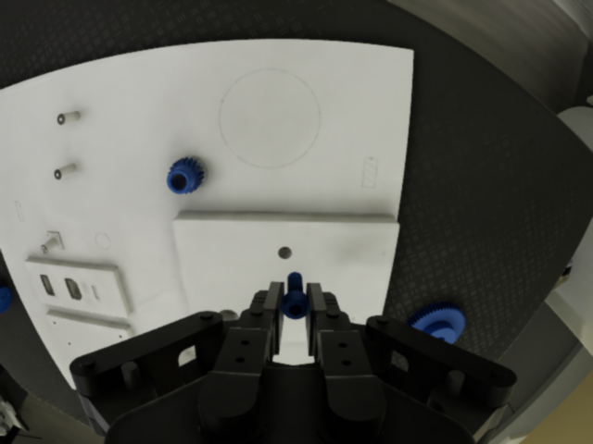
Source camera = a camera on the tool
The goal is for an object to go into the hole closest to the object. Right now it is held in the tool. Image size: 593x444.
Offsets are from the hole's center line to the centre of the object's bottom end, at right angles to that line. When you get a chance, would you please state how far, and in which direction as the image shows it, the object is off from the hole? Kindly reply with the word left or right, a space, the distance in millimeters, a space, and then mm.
right 6 mm
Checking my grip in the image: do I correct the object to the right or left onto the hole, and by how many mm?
Left, 6 mm
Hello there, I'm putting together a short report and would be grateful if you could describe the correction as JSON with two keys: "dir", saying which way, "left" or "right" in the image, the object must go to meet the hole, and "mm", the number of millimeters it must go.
{"dir": "left", "mm": 6}
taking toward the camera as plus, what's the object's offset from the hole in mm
+3 mm
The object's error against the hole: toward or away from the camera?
Toward
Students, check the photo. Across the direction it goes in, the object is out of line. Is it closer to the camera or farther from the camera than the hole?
Closer
